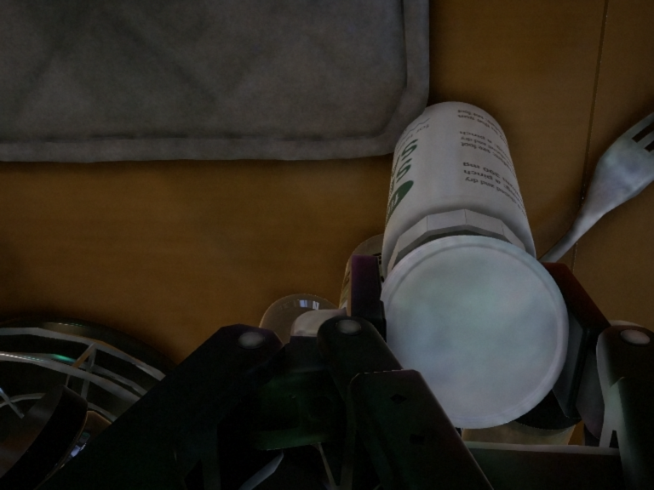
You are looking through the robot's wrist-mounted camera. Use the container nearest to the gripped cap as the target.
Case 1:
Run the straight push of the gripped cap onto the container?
No. Swing the gripped cap's tail end 9° left and 28° farther from the camera, pivoting on its leading end. Then push it straight on.
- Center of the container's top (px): (459, 287)
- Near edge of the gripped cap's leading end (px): (447, 236)
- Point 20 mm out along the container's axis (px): (463, 336)
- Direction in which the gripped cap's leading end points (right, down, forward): [0.03, -0.02, 1.00]
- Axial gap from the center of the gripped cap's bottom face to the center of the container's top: 16 mm
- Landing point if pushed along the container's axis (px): (459, 288)
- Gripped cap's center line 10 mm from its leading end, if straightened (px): (465, 352)
